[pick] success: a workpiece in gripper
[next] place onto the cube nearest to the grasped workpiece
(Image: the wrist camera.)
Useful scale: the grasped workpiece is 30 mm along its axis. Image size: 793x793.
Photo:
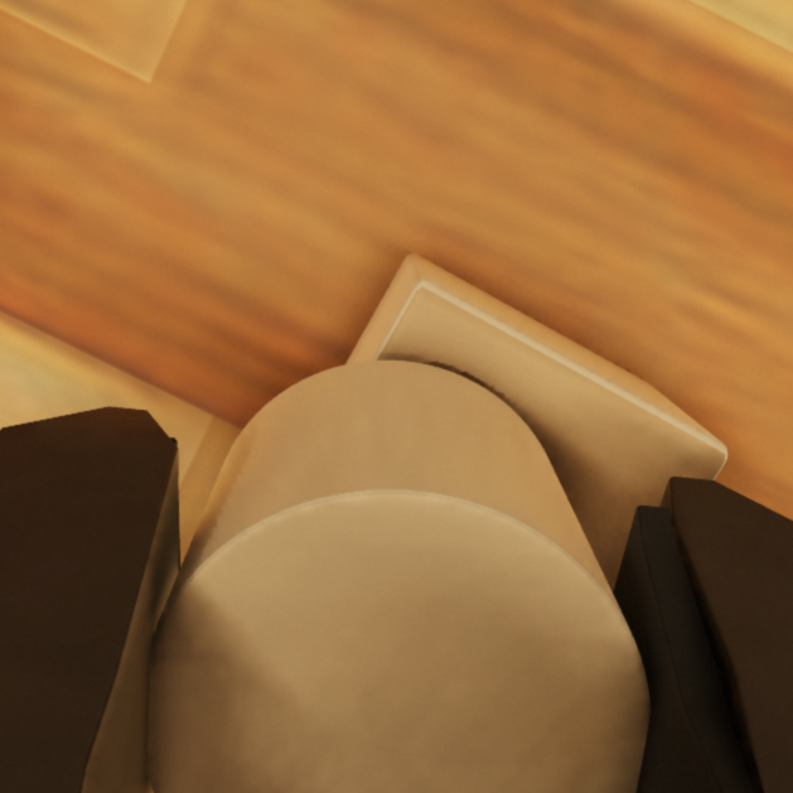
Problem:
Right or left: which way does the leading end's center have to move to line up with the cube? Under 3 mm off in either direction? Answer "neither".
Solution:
right

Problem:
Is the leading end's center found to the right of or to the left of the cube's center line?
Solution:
left

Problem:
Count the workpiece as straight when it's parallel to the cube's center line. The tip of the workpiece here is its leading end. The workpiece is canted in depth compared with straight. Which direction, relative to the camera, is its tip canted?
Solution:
Toward the camera

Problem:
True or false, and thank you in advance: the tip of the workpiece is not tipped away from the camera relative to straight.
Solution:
True

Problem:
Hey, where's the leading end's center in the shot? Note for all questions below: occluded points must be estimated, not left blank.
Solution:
(385, 528)

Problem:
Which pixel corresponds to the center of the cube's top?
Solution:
(487, 514)

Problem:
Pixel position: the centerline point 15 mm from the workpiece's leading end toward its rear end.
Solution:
(387, 611)

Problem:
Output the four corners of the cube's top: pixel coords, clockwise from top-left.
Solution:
(418, 275), (738, 452), (551, 737), (248, 573)

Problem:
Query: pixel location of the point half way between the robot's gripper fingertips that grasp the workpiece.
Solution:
(393, 572)

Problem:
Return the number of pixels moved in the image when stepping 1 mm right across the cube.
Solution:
12.0

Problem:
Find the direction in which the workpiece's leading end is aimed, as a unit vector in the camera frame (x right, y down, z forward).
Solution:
[0.06, -0.24, 0.97]

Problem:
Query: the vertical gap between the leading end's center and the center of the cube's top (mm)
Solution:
2.3 mm

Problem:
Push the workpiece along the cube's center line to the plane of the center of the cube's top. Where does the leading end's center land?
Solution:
(385, 519)

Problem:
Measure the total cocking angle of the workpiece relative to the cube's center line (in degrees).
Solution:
3°
